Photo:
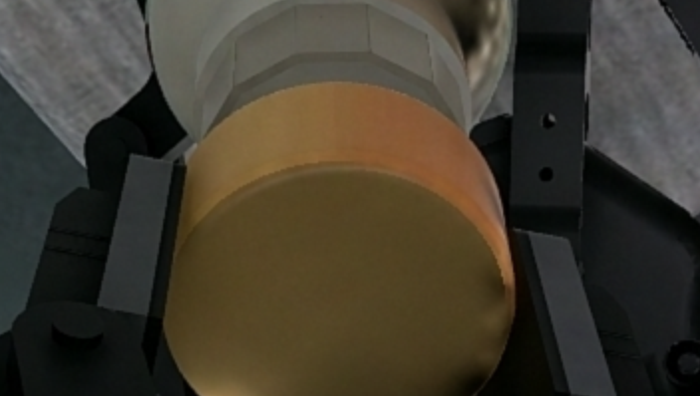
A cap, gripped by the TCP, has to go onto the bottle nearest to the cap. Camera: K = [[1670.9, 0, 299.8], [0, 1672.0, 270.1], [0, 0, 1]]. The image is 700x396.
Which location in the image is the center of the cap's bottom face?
(335, 232)
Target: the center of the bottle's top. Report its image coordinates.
(334, 172)
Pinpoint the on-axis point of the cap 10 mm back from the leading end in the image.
(336, 276)
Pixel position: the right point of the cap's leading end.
(502, 227)
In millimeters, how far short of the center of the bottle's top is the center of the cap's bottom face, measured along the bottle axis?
13.0 mm
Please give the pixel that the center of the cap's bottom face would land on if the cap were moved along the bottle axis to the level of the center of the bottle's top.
(333, 176)
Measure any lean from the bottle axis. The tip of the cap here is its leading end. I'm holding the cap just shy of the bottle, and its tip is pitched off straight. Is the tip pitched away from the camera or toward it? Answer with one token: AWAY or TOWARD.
AWAY
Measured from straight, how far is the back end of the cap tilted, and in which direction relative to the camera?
3°, toward the camera
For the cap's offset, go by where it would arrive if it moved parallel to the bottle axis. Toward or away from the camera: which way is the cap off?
Away from the camera
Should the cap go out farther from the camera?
No
